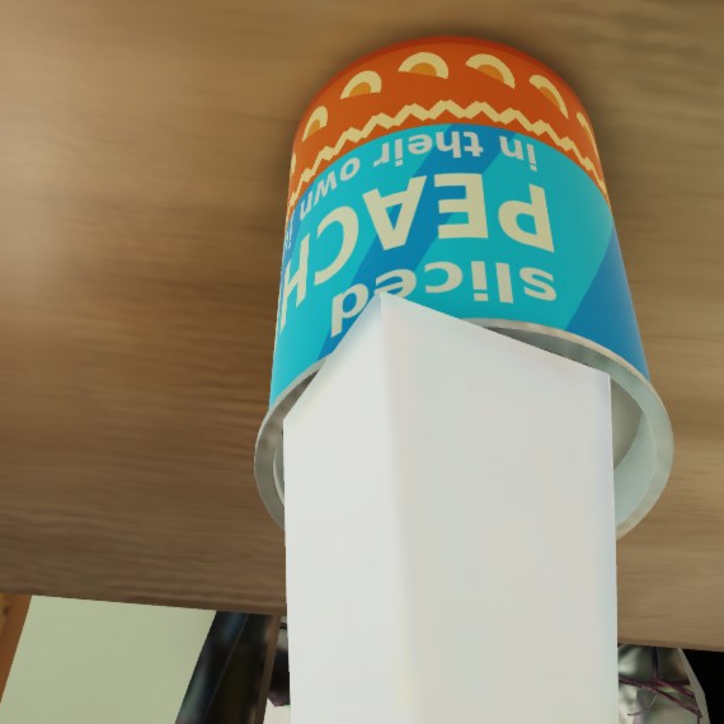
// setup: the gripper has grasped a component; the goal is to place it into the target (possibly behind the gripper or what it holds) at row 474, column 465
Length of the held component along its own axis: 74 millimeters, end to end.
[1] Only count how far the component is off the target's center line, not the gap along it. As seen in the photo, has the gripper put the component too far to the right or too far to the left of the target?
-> It has put it too far to the left.

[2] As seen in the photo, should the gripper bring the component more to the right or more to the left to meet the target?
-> It should bring it more to the right.

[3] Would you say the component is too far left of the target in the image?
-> Yes

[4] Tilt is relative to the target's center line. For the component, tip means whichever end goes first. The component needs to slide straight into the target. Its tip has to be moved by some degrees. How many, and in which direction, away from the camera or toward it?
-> 5 degrees, away from the camera.

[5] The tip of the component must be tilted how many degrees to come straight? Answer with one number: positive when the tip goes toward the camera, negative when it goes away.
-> -5°

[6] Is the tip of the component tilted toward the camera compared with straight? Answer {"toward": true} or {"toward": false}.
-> {"toward": true}

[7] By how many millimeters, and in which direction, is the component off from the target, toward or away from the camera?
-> 22.3 mm toward the camera
